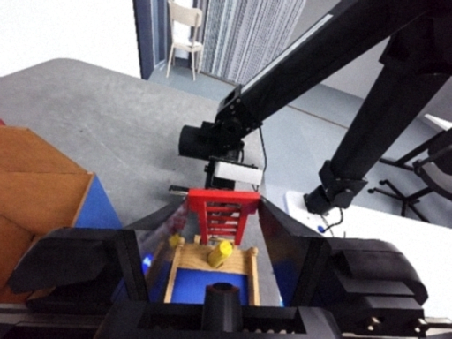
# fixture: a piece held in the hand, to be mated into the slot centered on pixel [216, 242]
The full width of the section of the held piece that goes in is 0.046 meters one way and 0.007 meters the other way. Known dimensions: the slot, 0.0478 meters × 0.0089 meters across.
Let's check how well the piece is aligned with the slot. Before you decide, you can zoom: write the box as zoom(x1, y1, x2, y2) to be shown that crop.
zoom(170, 140, 320, 290)
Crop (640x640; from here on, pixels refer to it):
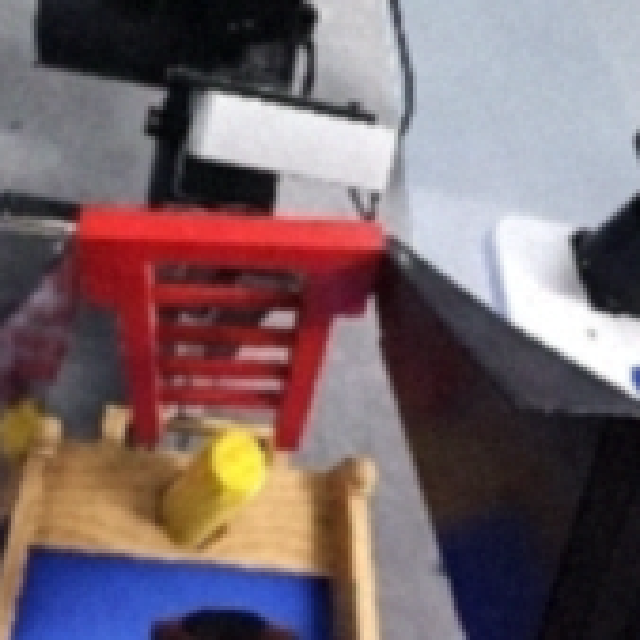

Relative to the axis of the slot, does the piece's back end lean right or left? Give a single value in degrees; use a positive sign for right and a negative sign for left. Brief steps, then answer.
Lower end at (217, 441)
50 mm back along its center line: (222, 358)
If it were straight, that would be at (268, 376)
The difference has a component of 44.2 px left
At about 4.04 px/mm, that's 44.2 / 4.04 = 10.9 mm
Its back end leans asin(10.9 / 50) = 13° that way, so its lower end points right
=> -13

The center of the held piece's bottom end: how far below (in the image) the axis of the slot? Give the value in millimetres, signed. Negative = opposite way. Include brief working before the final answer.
Lower end at (217, 441), slot at (197, 439)
Gap along the axis ≈ 26.3 mm
Pushed straight in, it lands at (197, 466)
Its miss has a component of 27.3 px down in the image
Scale that way ≈ 3.3 px/mm
Offset = 27.3 / 3.3 = 8.3 mm
=> +8.3

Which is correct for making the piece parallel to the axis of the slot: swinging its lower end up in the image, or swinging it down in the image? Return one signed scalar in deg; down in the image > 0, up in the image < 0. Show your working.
Lower end at (217, 441)
50 mm back along its center line: (222, 358)
If it were straight, that would be at (268, 376)
The difference has a component of 15.6 px up in the image
At about 4.1 px/mm, that's 15.6 / 4.1 = 3.8 mm
Its back end leans asin(3.8 / 50) = 4° that way, so its lower end points down in the image
=> -4

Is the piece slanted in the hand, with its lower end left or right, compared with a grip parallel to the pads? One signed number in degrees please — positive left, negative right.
+1

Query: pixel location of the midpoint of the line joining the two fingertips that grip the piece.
(229, 259)

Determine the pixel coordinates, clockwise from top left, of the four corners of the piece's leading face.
(142, 429), (292, 436), (292, 453), (140, 446)

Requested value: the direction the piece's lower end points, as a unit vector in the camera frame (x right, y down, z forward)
[-0.05, 0.72, 0.70]

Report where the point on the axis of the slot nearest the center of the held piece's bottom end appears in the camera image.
(216, 412)
